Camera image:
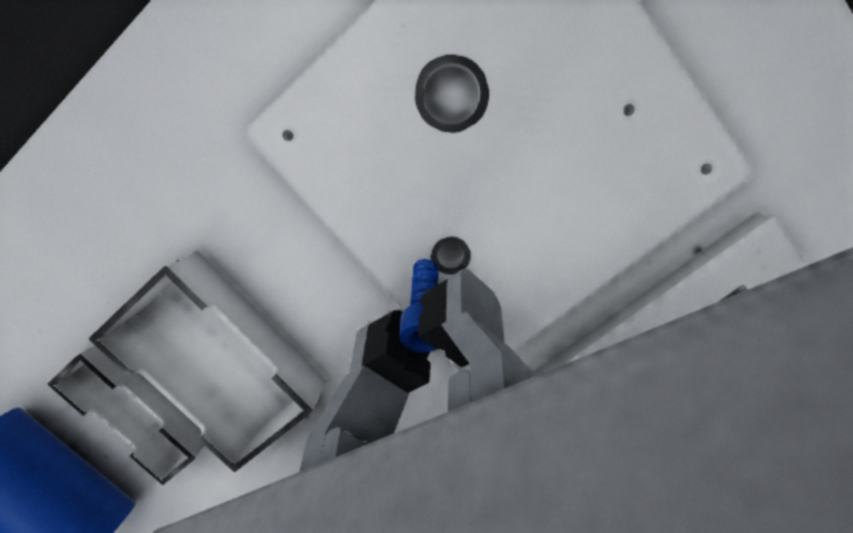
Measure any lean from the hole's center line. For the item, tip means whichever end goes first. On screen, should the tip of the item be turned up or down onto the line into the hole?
down
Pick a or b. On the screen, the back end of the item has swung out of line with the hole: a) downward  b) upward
a
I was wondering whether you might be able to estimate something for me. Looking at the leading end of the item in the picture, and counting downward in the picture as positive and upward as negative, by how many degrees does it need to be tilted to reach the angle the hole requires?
+28°
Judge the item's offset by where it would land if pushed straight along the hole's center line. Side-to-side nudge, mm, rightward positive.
7.9 mm
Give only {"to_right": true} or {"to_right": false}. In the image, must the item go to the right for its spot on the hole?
{"to_right": true}
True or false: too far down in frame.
True
